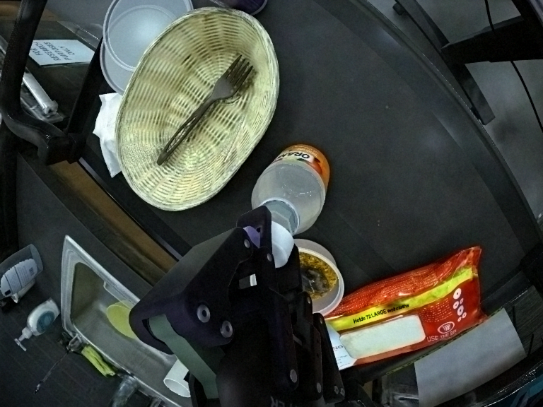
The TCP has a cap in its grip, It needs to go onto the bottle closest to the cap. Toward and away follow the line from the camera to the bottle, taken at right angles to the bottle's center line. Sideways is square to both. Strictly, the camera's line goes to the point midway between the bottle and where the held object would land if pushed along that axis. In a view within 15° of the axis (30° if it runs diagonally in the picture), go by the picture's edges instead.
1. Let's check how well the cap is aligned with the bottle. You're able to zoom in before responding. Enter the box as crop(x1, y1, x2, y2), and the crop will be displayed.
crop(220, 190, 320, 290)
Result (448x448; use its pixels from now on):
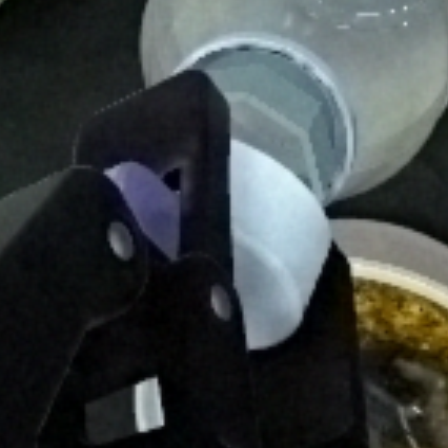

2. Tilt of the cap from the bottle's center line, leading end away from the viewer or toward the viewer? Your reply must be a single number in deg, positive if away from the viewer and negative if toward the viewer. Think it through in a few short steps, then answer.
Leading end at (219, 208)
10 mm back along its center line: (194, 261)
If it were straight, that would be at (201, 244)
The difference has a component of 21.6 px away from the viewer
At about 5.78 px/mm, that's 21.6 / 5.78 = 3.7 mm
Its rear end leans asin(3.7 / 10) = 22° that way, so its leading end points toward the viewer
Answer: -22
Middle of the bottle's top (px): (232, 176)
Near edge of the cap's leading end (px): (252, 144)
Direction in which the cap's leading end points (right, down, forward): [0.35, -0.68, 0.65]
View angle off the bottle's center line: 32°
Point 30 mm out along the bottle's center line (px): (177, 286)
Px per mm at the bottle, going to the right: 6.6
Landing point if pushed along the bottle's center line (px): (234, 178)
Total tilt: 22°
